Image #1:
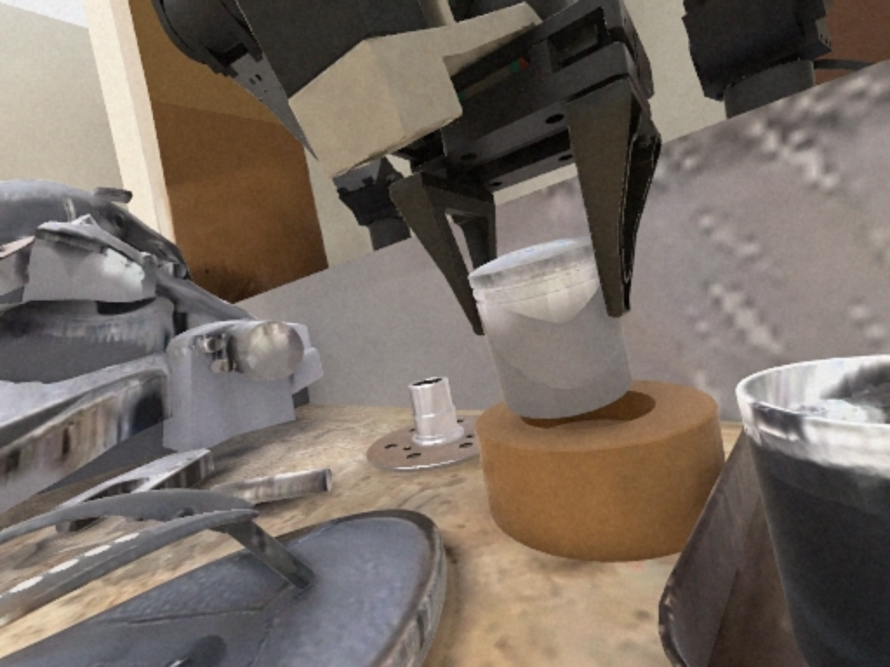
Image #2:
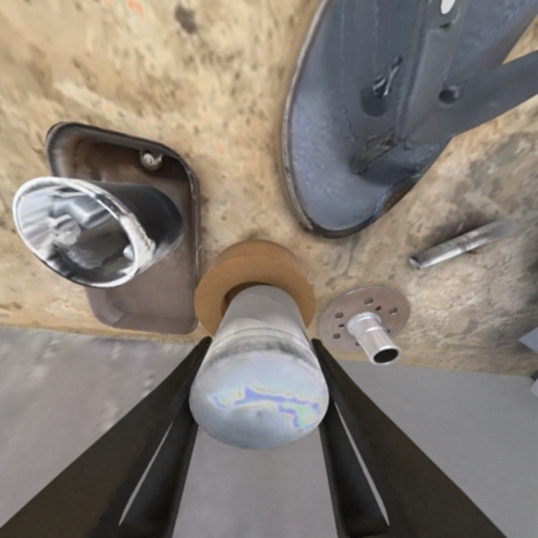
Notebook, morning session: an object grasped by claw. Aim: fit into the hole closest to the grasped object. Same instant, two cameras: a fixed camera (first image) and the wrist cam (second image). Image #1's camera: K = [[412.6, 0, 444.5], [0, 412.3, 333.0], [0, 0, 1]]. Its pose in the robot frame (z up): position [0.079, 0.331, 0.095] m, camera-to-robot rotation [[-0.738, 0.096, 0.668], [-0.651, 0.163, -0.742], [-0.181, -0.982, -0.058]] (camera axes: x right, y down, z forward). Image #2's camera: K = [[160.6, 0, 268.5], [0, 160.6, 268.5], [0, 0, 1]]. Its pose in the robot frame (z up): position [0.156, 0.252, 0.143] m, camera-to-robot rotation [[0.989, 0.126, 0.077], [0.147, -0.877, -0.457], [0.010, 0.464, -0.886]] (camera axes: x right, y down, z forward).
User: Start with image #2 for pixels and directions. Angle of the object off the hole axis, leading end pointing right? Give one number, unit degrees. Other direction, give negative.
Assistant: 0.0
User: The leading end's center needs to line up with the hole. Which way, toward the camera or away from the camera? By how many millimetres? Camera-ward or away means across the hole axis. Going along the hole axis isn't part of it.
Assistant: Away, 1.0 mm
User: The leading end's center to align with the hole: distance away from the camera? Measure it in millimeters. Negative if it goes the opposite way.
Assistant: 1.0
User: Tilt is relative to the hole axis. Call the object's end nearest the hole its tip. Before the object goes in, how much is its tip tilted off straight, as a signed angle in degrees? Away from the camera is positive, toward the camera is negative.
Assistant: +10.4°
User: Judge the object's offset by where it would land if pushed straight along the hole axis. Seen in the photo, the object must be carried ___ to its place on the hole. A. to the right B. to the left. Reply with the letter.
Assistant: B
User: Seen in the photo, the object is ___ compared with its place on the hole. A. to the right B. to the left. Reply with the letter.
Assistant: A
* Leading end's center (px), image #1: (565, 387)
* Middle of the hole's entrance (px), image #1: (584, 407)
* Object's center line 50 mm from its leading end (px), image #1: (539, 283)
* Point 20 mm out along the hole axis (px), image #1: (577, 364)
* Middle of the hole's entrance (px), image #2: (255, 311)
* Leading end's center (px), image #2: (263, 319)
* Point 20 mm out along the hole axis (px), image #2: (253, 331)
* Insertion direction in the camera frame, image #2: [-0.01, -0.46, 0.89]
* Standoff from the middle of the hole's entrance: 9.6 mm
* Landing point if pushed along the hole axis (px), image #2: (263, 311)
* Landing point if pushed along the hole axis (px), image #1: (569, 407)
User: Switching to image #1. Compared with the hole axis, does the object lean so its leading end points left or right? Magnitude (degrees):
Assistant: Right, 3.9°
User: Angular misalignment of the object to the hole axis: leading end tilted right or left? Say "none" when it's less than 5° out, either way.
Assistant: none
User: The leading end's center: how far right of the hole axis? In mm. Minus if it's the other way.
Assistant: -6.6
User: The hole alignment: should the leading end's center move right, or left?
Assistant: Right
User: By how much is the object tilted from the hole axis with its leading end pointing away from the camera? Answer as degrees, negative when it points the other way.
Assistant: 9.7
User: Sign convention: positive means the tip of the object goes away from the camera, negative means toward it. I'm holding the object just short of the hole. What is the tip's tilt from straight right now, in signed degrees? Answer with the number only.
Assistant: 9.7
